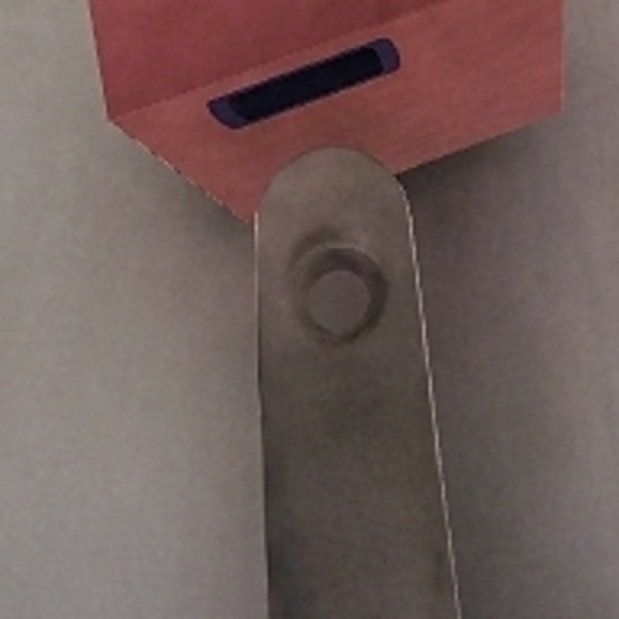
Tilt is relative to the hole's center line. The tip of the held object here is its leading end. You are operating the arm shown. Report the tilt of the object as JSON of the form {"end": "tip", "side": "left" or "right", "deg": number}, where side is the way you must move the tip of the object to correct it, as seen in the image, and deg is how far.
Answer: {"end": "tip", "side": "left", "deg": 11}
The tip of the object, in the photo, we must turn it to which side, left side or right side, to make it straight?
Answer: left
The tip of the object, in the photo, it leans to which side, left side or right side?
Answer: right
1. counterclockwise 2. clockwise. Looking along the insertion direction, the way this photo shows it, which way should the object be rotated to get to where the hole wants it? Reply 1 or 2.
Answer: 1
